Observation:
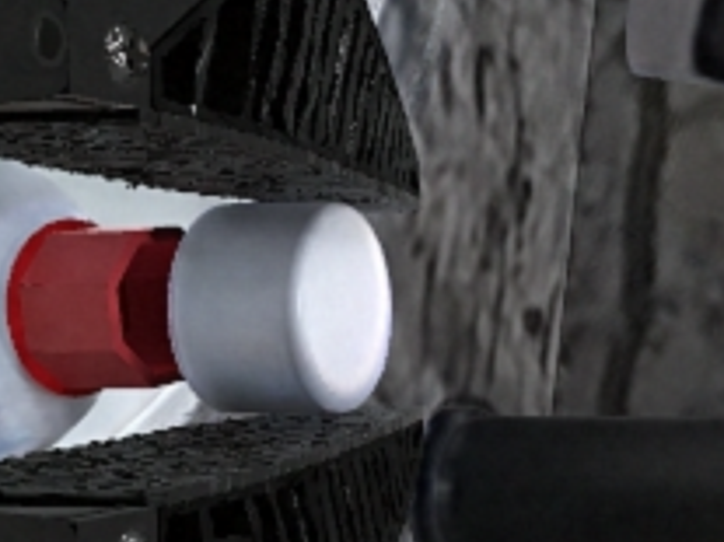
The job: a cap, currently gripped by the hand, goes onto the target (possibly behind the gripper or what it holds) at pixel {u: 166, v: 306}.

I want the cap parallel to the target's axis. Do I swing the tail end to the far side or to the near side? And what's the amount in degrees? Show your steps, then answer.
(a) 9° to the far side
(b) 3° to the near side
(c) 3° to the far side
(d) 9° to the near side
If it were straight, the cap would be seen about 52° from end-on
It's seen about 61° from end-on
Its tail end leans 61 - 52 = 9° to the far side, so its leading end points to the near side
Answer: d
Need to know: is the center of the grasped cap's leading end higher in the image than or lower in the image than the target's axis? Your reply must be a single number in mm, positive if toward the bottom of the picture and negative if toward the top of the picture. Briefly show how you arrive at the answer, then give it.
Leading end at [221, 308], target at [166, 306]
Gap along the axis ≈ 3.9 mm
Pushed straight on, it lands at [190, 309]
Its miss has a component of 3.9 px toward the bottom of the picture
Scale that way ≈ 9.21 px/mm
Offset = 3.9 / 9.21 = 0.4 mm
Answer: 0.4
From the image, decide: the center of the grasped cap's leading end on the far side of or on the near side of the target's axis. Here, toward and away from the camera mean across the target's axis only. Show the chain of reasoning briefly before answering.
Leading end at [221, 308], target at [166, 306]
Gap along the axis ≈ 3.9 mm
Pushed straight on, it lands at [190, 309]
Its miss has a component of 23.4 px to the far side
Scale that way ≈ 6.38 px/mm
Offset = 23.4 / 6.38 = 3.7 mm
Answer: far side
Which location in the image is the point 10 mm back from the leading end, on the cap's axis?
[309, 308]
